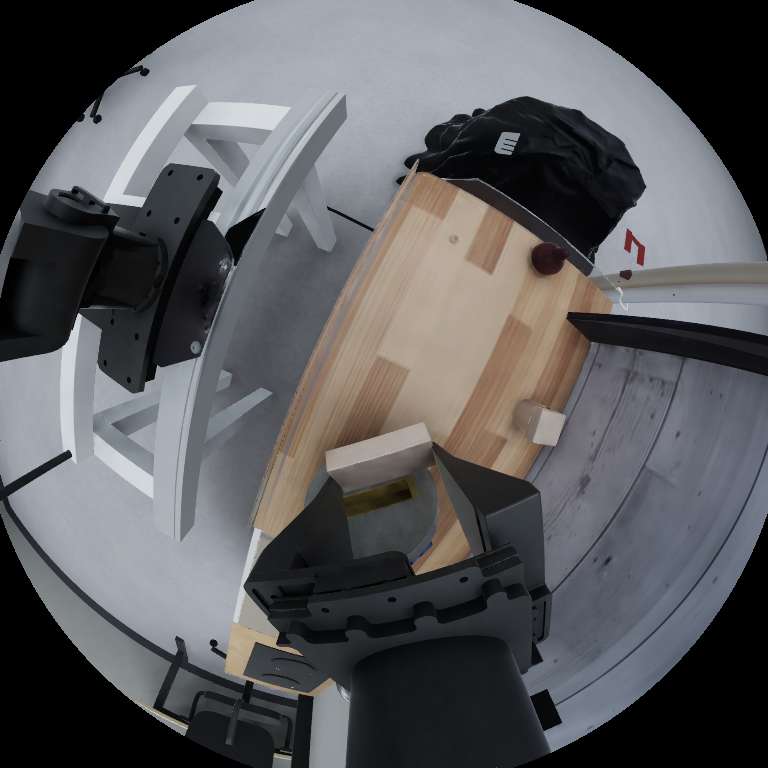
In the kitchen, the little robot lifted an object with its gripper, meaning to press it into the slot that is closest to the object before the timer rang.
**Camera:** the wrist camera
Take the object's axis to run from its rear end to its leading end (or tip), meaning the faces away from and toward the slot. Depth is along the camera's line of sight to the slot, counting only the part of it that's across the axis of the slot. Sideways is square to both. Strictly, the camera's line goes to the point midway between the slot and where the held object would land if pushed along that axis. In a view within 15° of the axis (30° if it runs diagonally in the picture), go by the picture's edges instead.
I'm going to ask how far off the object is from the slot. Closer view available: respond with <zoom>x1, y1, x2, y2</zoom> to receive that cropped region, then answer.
<zoom>210, 350, 470, 610</zoom>
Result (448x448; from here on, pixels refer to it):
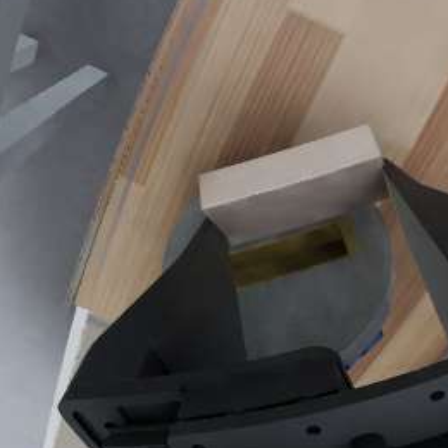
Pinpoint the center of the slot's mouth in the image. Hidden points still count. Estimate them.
(269,261)
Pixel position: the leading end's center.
(306,208)
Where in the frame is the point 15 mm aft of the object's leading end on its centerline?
(296,187)
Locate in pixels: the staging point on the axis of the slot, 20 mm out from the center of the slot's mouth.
(254,243)
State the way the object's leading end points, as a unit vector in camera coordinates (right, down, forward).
[0.23, 0.71, 0.67]
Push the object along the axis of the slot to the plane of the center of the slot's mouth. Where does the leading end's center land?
(317,229)
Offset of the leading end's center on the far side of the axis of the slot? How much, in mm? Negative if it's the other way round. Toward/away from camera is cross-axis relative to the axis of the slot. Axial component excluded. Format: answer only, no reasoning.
0
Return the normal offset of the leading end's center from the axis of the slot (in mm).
22 mm
